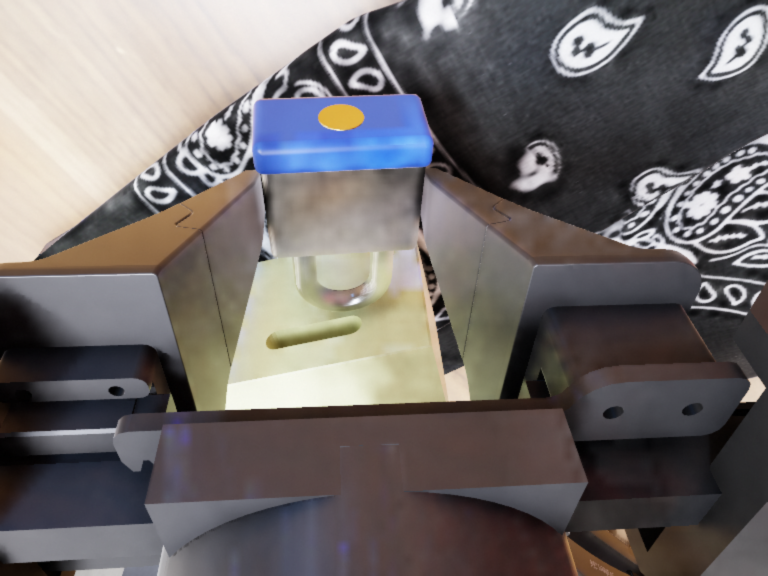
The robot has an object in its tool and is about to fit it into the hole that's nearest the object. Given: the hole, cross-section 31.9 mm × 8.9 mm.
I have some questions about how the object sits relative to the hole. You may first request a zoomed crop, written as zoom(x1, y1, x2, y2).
zoom(130, 40, 500, 410)
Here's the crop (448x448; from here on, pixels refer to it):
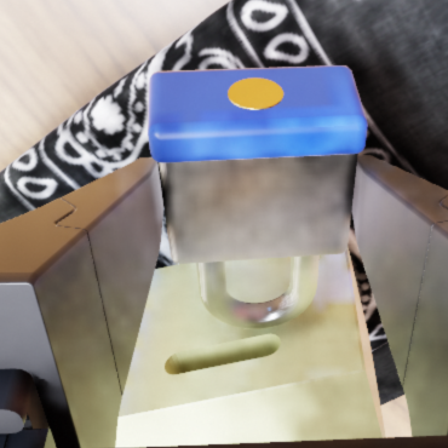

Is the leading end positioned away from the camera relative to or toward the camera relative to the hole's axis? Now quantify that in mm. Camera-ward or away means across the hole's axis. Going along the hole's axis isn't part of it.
Away, 3.4 mm

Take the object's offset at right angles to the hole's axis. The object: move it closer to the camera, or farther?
Closer

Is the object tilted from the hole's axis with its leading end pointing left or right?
Left

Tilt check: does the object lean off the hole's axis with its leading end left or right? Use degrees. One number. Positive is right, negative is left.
-11

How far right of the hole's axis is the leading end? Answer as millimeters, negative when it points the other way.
11.9

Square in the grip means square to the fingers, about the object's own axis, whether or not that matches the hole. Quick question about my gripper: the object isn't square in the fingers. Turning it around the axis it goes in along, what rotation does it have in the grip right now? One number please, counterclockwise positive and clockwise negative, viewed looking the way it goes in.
3°

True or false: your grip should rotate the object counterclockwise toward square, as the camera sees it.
False

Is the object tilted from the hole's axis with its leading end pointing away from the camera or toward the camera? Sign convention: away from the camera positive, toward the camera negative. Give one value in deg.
15

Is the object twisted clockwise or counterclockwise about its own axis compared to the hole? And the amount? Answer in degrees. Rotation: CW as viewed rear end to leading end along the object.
Counterclockwise, 4°

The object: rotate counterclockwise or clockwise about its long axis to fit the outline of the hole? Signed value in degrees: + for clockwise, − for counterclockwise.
4

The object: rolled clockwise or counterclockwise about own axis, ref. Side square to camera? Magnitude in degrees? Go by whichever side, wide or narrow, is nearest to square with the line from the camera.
Counterclockwise, 4°

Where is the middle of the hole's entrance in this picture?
(222, 354)

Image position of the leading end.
(259, 324)

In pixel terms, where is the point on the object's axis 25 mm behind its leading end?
(258, 258)

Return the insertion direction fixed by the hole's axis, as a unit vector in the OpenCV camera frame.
[0.22, 0.77, 0.60]

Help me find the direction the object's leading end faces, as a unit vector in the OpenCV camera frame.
[-0.04, 0.67, 0.74]

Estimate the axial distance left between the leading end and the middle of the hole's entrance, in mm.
2.2 mm

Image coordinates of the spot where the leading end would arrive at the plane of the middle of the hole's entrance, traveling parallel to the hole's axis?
(261, 330)

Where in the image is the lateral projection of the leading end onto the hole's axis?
(219, 347)
